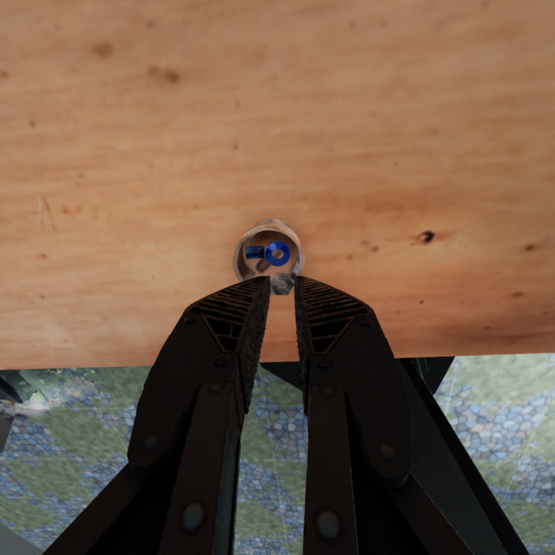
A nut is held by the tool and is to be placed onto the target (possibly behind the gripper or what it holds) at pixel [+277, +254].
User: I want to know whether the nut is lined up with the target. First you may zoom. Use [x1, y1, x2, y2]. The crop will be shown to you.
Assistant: [250, 230, 350, 330]
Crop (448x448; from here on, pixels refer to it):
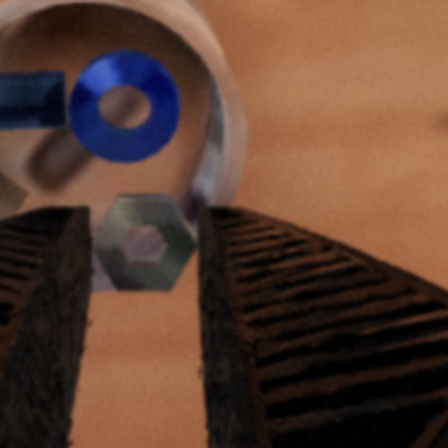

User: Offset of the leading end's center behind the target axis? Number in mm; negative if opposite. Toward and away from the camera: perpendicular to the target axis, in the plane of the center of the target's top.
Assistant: +8

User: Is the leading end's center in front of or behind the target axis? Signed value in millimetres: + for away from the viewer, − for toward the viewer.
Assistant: +8

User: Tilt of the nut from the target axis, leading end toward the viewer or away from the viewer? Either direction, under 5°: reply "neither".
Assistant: away
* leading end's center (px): x=145, y=237
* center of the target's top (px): x=123, y=111
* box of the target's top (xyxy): [68, 58, 178, 163]
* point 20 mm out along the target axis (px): x=114, y=161
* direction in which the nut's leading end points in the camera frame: [0.05, -0.20, 0.98]
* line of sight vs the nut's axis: 13°
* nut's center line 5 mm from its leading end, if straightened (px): x=143, y=254
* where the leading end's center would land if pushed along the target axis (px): x=152, y=165
